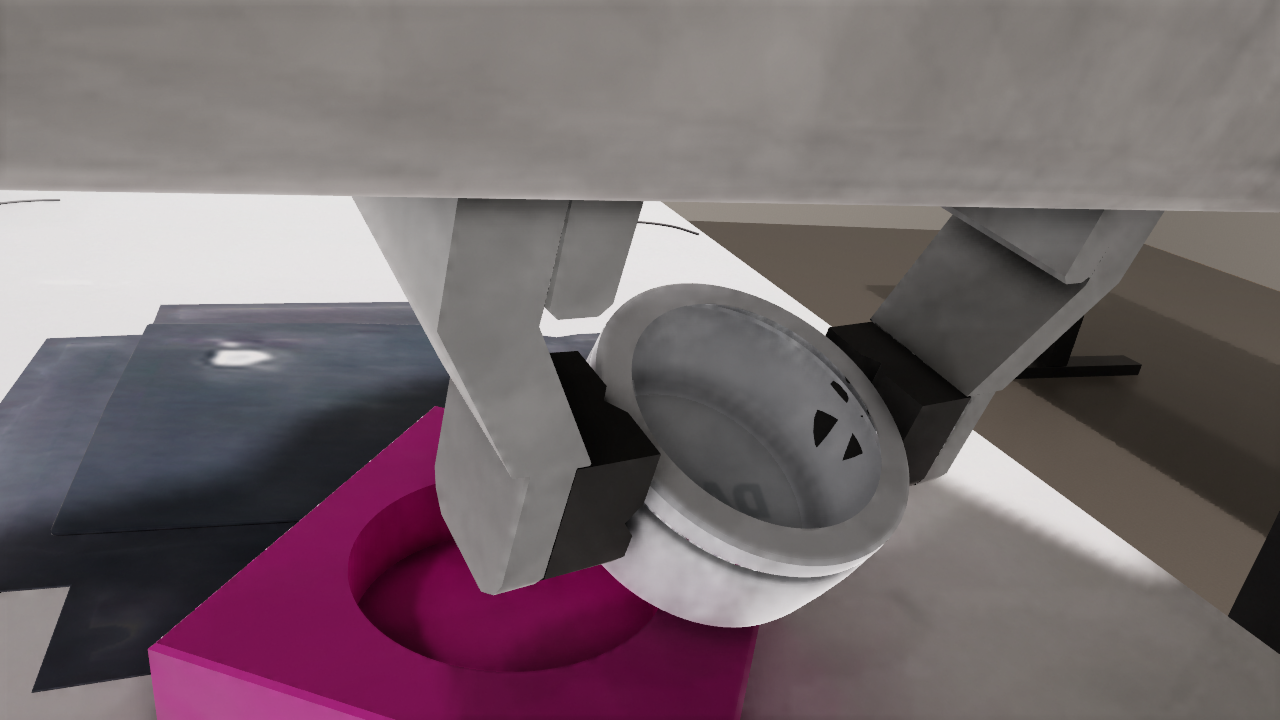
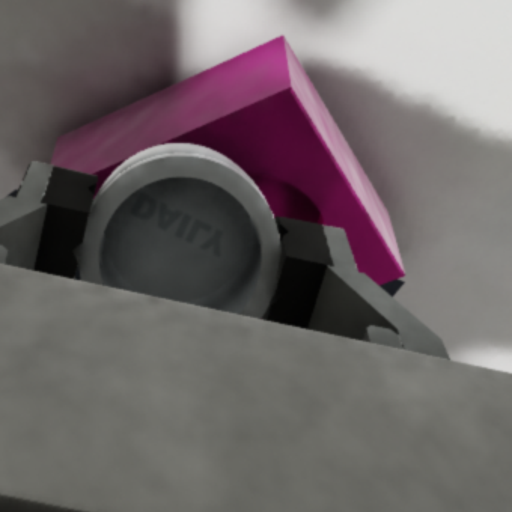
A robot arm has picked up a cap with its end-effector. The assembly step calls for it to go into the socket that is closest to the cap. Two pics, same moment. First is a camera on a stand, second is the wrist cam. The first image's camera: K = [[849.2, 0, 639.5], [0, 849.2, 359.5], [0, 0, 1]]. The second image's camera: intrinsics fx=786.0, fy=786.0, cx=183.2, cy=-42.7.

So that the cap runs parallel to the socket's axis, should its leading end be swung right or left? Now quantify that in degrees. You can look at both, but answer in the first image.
right, 16°
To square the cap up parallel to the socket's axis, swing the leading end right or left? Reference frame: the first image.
right
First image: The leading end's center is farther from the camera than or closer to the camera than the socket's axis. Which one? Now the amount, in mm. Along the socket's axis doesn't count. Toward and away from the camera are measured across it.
closer, 1 mm
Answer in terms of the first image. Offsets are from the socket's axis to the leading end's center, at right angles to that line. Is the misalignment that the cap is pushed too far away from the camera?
No
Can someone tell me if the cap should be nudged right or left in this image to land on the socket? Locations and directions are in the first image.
It should be nudged left.
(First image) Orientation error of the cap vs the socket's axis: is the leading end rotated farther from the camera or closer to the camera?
farther
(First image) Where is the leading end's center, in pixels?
x=691, y=493
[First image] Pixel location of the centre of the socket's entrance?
x=512, y=556
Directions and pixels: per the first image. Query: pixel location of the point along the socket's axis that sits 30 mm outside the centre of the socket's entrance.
x=528, y=356
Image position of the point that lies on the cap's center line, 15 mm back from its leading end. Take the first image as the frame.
x=744, y=425
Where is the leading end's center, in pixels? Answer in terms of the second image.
x=177, y=227
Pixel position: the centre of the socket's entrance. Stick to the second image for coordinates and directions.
x=239, y=240
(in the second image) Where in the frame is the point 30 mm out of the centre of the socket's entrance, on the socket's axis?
x=243, y=347
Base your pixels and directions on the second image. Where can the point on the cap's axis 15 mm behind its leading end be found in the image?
x=180, y=251
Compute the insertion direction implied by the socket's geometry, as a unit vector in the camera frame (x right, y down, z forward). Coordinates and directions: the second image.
[0.03, -0.43, 0.90]
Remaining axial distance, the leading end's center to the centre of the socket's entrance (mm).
14 mm
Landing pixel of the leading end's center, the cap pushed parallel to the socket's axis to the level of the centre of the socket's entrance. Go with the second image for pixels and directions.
x=180, y=184
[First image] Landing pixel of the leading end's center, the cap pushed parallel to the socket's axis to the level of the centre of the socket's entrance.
x=676, y=581
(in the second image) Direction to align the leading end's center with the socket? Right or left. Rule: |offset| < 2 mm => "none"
right
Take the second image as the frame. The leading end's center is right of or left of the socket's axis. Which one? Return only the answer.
left
